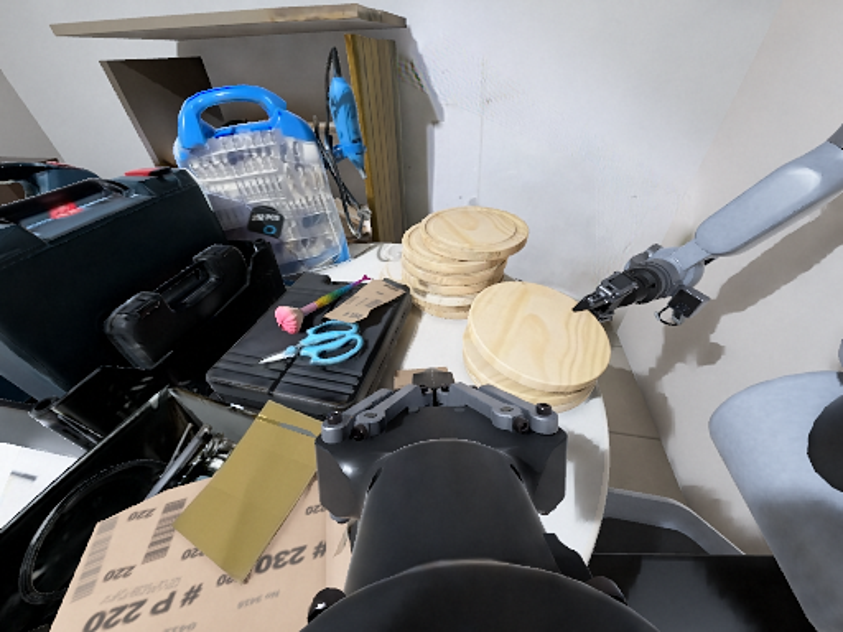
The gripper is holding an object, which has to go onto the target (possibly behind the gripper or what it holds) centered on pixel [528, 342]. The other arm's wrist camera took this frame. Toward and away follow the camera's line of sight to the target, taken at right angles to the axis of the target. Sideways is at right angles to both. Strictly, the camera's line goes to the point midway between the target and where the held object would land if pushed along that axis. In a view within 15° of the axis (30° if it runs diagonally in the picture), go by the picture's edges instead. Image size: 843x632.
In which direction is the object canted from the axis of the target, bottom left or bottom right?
left
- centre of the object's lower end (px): (534, 333)
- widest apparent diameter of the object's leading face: 144 px
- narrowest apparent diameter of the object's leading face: 91 px
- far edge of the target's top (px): (539, 305)
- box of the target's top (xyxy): [462, 303, 601, 397]
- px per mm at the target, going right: 0.7
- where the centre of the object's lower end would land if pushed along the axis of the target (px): (531, 342)
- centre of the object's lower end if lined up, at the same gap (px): (531, 333)
